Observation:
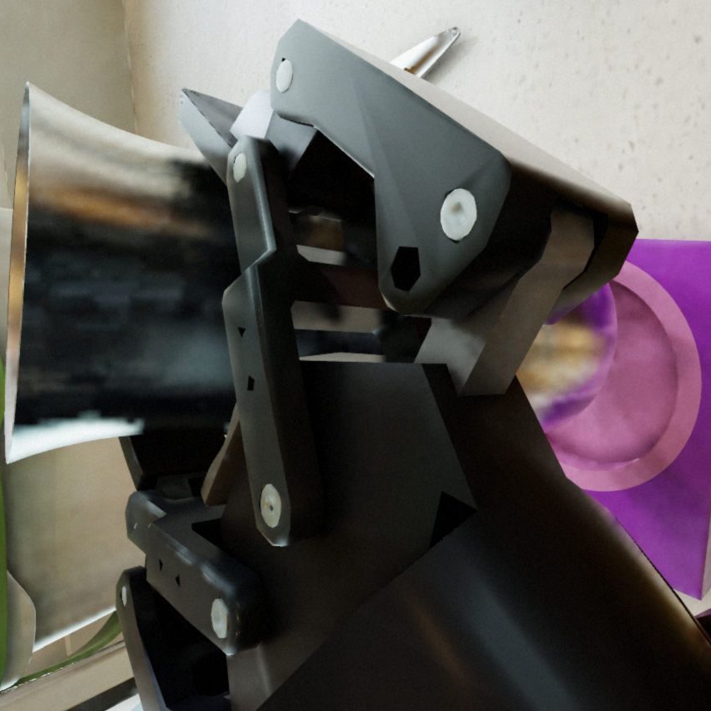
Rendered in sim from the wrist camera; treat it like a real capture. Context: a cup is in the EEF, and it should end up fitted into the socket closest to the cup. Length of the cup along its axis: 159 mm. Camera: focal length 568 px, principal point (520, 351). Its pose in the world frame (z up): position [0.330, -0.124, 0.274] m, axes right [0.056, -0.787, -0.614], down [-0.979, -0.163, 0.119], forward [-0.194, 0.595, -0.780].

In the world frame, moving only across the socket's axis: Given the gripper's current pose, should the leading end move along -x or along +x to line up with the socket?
-x

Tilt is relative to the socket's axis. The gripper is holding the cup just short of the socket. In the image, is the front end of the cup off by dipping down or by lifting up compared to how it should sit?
down

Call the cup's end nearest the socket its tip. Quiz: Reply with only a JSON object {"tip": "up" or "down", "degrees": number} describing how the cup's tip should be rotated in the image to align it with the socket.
{"tip": "up", "degrees": 11}

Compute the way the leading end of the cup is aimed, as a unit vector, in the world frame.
[-0.14, -0.16, -0.98]

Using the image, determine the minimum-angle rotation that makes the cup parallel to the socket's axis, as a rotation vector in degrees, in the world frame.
[9, -8, 0]

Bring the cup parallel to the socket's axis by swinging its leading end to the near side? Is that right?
no

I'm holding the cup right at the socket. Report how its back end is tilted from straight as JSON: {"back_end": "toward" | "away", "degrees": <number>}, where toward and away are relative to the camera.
{"back_end": "away", "degrees": 6}

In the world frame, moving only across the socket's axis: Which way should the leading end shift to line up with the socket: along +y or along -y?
-y

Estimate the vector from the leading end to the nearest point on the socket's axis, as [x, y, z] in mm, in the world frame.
[-18.9, -6.5, 0.0]

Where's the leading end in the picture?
(540, 333)

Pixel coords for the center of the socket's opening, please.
(579, 373)

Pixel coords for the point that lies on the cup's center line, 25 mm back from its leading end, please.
(494, 328)

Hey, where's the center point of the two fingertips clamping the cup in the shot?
(177, 249)

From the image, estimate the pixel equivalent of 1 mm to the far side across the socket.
1.9

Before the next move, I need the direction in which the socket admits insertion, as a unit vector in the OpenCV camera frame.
[0.61, -0.12, 0.78]

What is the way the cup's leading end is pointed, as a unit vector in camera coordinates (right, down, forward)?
[0.72, 0.04, 0.69]

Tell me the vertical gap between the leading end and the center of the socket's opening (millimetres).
21.7

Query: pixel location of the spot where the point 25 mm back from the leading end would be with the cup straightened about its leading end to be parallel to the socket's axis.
(500, 339)

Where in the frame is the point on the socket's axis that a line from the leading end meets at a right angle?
(550, 382)

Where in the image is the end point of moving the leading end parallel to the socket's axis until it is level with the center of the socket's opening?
(570, 328)
